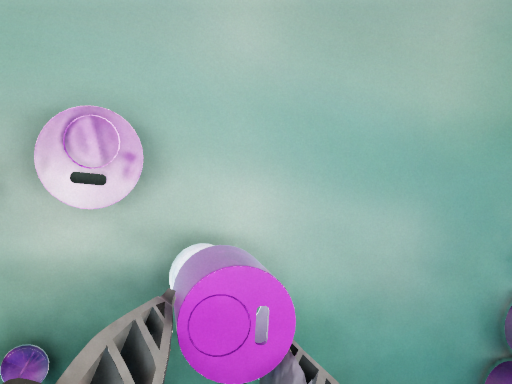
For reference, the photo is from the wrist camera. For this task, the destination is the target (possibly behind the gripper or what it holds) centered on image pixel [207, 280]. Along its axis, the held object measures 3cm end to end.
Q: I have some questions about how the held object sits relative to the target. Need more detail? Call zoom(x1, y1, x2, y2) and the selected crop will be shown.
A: zoom(120, 170, 320, 370)
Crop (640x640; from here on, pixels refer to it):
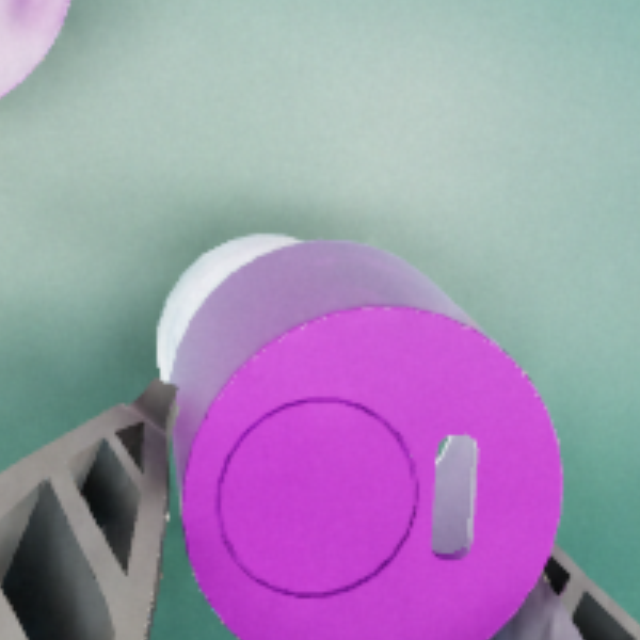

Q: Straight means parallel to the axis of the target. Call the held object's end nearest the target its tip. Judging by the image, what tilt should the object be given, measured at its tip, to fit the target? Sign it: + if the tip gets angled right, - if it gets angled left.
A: -8°

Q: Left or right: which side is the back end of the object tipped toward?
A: Left

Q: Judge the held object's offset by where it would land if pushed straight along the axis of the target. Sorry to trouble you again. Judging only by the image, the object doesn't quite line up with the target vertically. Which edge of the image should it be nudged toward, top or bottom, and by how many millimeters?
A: Bottom, 1.1 mm

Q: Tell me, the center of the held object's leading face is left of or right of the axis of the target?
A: Left

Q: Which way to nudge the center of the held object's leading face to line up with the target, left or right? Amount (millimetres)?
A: Right, 1.5 mm

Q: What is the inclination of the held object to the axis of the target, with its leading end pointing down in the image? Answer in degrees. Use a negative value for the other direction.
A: -2
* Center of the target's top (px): [279, 353]
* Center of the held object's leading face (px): [323, 390]
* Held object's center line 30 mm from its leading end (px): [377, 497]
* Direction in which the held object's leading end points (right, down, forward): [-0.20, -0.05, 0.98]
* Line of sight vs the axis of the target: 18°
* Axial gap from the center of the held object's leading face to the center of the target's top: 23.0 mm
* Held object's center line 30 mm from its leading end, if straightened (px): [433, 480]
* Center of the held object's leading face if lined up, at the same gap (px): [340, 401]
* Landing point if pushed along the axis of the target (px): [264, 343]
